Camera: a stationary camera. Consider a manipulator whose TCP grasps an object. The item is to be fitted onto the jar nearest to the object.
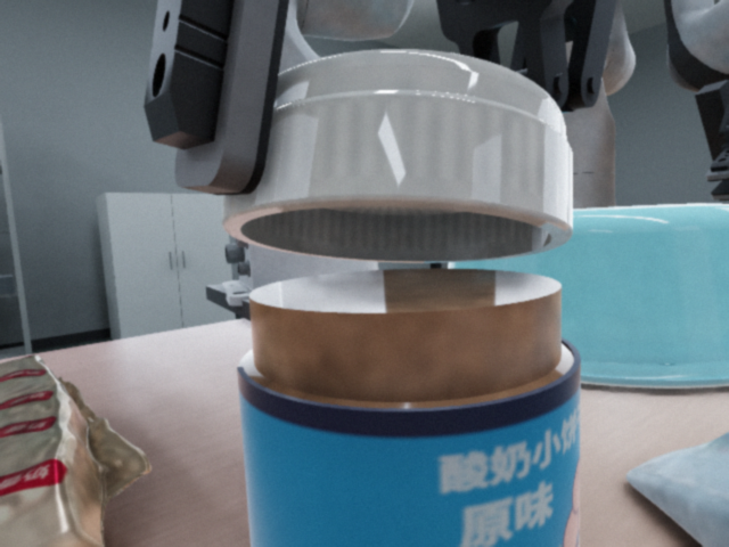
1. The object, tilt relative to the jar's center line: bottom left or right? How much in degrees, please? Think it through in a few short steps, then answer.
Bottom at (392, 243)
20 mm back along its center line: (395, 152)
If it were straight, that would be at (388, 147)
The difference has a component of 6.5 px right
At about 4.67 px/mm, that's 6.5 / 4.67 = 1.4 mm
Its tail end leans asin(1.4 / 20) = 4° that way, so its bottom points left
Final answer: Left, 4°

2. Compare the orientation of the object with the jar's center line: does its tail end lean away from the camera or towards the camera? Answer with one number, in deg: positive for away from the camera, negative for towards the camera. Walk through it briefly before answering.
If it were straight, the object would be seen about 88° from end-on
It's seen about 99° from end-on
Its tail end leans 99 - 88 = 11° away from the camera, so its bottom points towards the camera
Final answer: 11

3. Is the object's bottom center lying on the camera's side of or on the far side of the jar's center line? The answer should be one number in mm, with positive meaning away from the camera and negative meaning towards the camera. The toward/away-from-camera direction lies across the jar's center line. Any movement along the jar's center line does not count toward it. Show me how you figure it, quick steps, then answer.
Bottom at (392, 243), jar at (400, 283)
Gap along the axis ≈ 8.5 mm
Pushed straight on, it lands at (393, 282)
Its miss has a component of 1.6 px away from the camera
Scale that way ≈ 0.61 px/mm
Offset = 1.6 / 0.61 = 2.6 mm
Final answer: 2.6

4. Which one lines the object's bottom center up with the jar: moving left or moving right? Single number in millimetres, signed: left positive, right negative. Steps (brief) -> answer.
Bottom at (392, 243), jar at (400, 283)
Gap along the axis ≈ 8.5 mm
Pushed straight on, it lands at (393, 282)
Its miss has a component of 6.6 px left
Scale that way ≈ 4.69 px/mm
Offset = 6.6 / 4.69 = 1.4 mm
Final answer: -1.4

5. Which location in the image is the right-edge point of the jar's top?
(553, 278)

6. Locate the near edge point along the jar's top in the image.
(403, 312)

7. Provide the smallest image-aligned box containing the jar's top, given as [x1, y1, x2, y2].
[249, 268, 562, 312]

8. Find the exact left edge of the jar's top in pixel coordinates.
(255, 288)

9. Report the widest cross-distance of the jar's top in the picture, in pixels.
313 px

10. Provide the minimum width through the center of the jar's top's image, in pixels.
44 px

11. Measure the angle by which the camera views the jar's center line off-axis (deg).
82°

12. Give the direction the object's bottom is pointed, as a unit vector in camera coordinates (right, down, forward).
[-0.04, 0.99, -0.09]

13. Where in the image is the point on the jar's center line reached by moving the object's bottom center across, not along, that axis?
(399, 243)

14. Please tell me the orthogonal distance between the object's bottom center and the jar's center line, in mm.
2.9 mm
